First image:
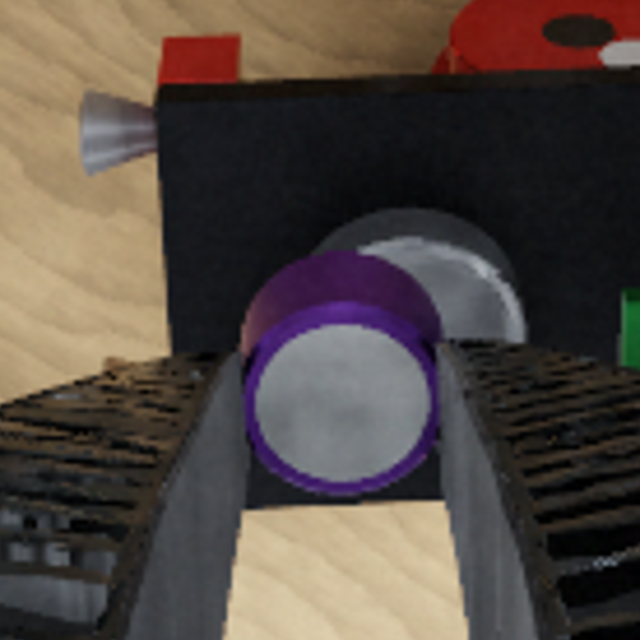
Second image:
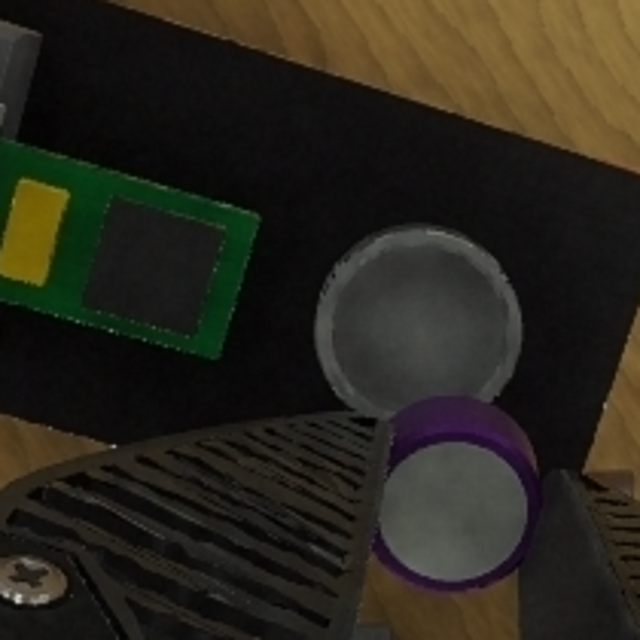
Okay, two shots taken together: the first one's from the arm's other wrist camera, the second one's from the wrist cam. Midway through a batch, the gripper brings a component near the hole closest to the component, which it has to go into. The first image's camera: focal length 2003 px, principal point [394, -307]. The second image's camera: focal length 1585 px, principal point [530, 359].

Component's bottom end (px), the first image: [342, 340]
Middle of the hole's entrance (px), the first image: [409, 342]
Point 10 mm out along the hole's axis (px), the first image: [413, 407]
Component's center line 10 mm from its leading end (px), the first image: [342, 403]
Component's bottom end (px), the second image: [450, 475]
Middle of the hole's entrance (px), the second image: [418, 333]
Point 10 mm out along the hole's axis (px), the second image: [421, 351]
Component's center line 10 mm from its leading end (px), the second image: [453, 512]
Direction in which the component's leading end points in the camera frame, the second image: [-0.08, -0.29, 0.95]
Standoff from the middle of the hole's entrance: 1.46 cm
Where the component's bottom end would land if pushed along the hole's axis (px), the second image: [444, 439]
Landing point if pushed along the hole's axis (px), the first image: [340, 247]

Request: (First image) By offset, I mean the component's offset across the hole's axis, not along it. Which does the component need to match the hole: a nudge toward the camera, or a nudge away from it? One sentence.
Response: It needs a nudge away from the camera.

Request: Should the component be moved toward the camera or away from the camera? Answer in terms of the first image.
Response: away from the camera

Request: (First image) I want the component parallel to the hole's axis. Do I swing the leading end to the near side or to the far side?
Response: Near side

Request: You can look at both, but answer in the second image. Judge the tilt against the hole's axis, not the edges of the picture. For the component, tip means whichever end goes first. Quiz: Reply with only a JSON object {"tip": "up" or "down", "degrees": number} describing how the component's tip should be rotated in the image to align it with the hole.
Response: {"tip": "down", "degrees": 5}

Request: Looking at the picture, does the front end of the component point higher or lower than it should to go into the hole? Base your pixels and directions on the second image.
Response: higher

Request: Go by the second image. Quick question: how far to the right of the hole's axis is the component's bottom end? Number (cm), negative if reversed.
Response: 0.27

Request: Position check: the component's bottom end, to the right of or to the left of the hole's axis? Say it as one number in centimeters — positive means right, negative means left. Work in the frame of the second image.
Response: 0.27
